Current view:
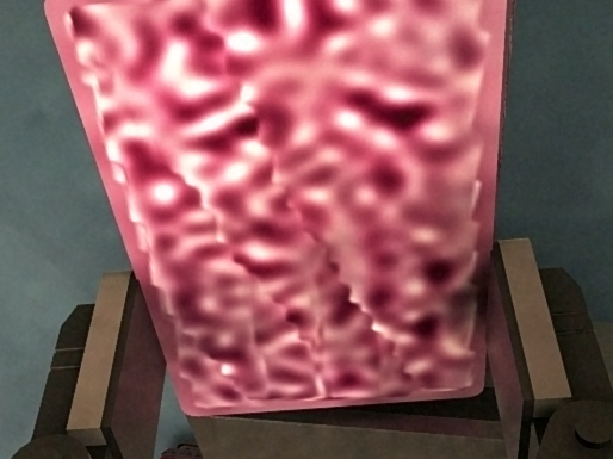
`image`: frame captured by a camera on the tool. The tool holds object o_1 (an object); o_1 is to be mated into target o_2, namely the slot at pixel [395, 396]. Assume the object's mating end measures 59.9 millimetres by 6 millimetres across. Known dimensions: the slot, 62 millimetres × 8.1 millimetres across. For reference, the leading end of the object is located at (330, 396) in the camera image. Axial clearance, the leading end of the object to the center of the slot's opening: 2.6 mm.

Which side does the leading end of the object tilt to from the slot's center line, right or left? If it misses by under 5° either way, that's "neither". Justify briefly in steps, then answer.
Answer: Leading end at (330, 396)
50 mm back along its center line: (307, 201)
If it were straight, that would be at (289, 205)
The difference has a component of 18.5 px right
At about 6.29 px/mm, that's 18.5 / 6.29 = 2.9 mm
Its rear end leans asin(2.9 / 50) = 3° that way, so its leading end points left
Answer: neither
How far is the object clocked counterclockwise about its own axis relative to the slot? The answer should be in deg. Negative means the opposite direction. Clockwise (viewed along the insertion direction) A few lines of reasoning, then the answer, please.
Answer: Across its leading end, its midline runs from (188, 405) to (477, 387)
Matched to the slot, that would run from (193, 381) to (477, 412)
So it's rolled about 12° counterclockwise
Answer: 12
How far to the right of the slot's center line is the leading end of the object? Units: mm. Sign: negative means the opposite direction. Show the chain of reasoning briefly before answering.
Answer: Leading end at (330, 396), slot at (395, 396)
Gap along the axis ≈ 2.6 mm
Pushed straight in, it lands at (332, 404)
Its miss has a component of 63.0 px left
Scale that way ≈ 4.98 px/mm
Offset = 63.0 / 4.98 = 12.7 mm
Answer: -12.7
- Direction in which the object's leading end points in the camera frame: [0.10, 0.66, 0.74]
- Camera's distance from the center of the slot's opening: 18.4 cm
